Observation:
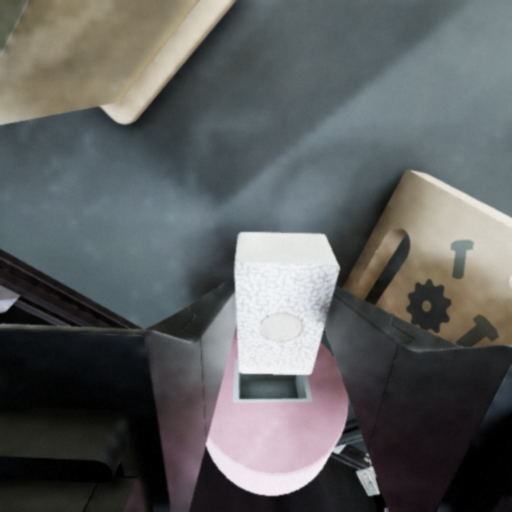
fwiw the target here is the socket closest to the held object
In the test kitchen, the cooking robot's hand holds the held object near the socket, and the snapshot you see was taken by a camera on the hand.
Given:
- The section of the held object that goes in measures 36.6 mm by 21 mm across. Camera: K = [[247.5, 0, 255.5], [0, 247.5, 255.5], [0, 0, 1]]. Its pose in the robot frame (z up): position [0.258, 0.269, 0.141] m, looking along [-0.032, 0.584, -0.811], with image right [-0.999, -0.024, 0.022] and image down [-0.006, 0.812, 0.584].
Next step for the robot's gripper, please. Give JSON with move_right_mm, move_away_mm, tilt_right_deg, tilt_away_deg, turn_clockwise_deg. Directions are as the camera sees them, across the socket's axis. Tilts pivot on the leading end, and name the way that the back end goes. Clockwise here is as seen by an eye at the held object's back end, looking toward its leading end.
{"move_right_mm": -0.1, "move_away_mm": -2.3, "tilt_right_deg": 0, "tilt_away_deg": 0, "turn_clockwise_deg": -2}
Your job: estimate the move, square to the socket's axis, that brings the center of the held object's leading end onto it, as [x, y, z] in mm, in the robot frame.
[0.5, 0.0, 2.3]
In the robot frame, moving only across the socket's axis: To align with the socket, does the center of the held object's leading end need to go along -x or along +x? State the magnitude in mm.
+x, 0.5 mm
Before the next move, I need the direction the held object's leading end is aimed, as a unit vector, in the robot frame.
[0.00, 1.00, 0.00]
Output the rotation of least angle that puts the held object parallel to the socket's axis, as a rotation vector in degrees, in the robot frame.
[0, 0, 0]
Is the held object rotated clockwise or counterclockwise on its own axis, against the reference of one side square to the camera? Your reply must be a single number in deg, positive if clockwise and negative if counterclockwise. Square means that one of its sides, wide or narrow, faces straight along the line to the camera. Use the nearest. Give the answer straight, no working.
-8
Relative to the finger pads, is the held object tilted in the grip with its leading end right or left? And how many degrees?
Right, 1°
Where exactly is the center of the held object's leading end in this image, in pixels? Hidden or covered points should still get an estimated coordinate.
[273, 355]
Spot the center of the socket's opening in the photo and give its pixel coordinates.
[271, 379]
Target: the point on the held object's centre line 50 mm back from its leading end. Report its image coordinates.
[281, 286]
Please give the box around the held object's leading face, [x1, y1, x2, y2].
[238, 338, 310, 375]
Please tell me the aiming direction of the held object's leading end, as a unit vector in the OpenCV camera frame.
[-0.02, 0.81, 0.58]
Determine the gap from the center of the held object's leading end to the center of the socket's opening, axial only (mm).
19.6 mm
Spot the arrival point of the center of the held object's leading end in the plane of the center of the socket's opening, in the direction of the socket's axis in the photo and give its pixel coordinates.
[271, 375]
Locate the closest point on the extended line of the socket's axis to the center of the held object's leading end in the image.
[273, 359]
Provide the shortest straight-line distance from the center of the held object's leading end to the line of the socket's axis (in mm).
2.3 mm
